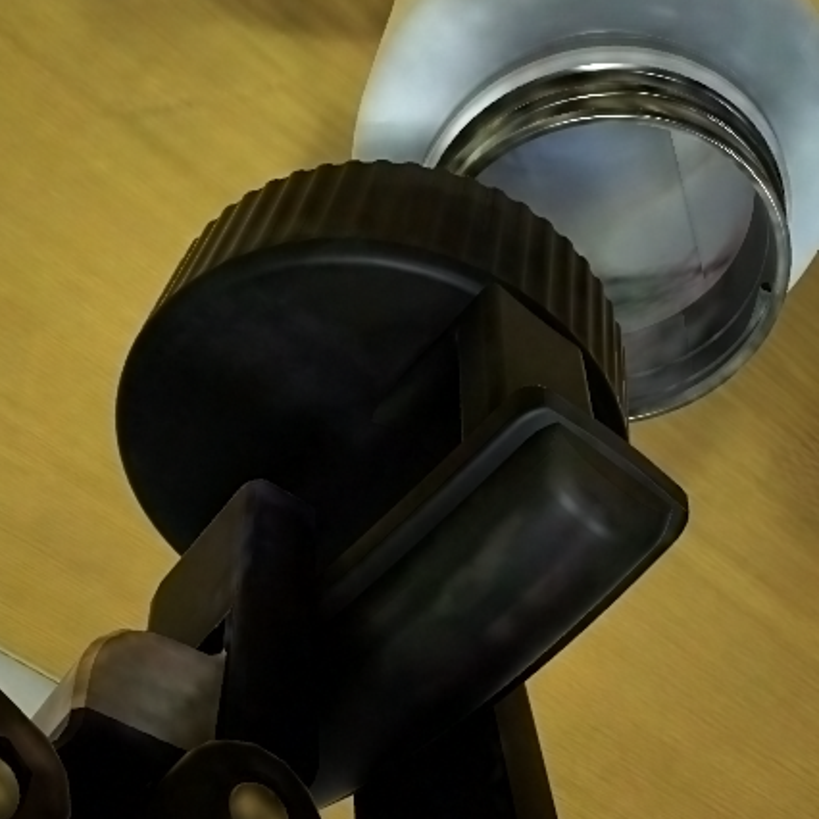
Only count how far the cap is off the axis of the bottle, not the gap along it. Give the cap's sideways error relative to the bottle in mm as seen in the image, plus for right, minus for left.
-31.4 mm
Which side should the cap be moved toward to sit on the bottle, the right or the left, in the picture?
right
